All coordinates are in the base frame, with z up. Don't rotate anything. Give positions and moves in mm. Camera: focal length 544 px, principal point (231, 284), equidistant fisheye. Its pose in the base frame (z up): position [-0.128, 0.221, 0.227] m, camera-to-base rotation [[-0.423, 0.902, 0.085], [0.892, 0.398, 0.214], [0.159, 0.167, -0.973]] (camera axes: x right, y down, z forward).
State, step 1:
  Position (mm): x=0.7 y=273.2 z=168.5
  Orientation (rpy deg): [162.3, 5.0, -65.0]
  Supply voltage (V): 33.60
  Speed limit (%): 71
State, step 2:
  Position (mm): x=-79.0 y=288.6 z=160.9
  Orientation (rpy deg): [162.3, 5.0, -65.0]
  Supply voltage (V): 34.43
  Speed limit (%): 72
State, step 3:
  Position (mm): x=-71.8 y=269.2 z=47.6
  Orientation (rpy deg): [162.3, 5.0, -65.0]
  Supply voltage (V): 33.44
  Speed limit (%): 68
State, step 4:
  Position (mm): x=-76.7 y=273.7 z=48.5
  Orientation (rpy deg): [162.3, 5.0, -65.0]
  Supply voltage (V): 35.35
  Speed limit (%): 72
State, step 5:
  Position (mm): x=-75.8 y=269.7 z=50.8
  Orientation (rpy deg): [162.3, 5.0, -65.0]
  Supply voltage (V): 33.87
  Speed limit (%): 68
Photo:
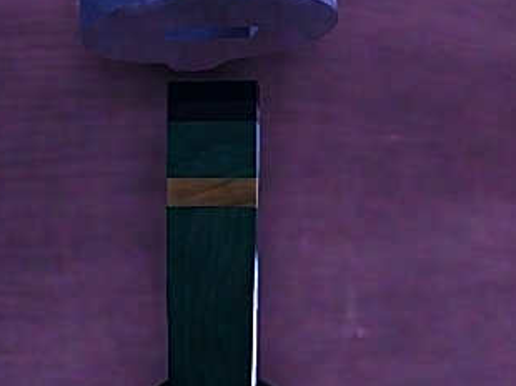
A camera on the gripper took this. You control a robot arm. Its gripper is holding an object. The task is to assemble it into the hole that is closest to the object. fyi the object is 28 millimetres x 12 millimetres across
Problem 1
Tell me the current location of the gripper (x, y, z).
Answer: x=-75.8 y=269.7 z=50.8

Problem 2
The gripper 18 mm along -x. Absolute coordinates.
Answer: x=-93.8 y=269.7 z=50.8

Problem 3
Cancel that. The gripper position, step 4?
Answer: x=-76.7 y=273.7 z=48.5
